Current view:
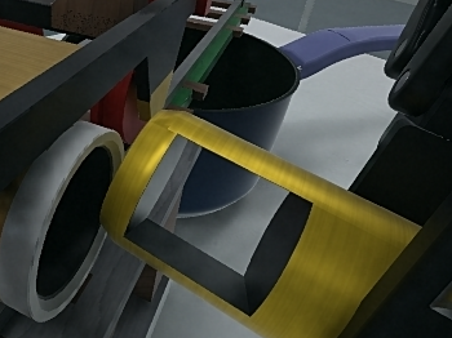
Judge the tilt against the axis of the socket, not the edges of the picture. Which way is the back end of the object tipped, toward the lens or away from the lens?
Away from the lens
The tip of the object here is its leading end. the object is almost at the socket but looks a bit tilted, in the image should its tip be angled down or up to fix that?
its tip should be angled down.
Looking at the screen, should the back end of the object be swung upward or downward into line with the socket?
upward
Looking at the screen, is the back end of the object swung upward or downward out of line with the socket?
downward
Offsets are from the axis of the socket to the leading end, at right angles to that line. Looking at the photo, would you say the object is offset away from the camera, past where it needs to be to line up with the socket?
Yes
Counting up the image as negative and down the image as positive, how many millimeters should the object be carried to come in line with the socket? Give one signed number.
+15 mm
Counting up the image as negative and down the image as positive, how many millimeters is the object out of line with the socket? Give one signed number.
-15 mm
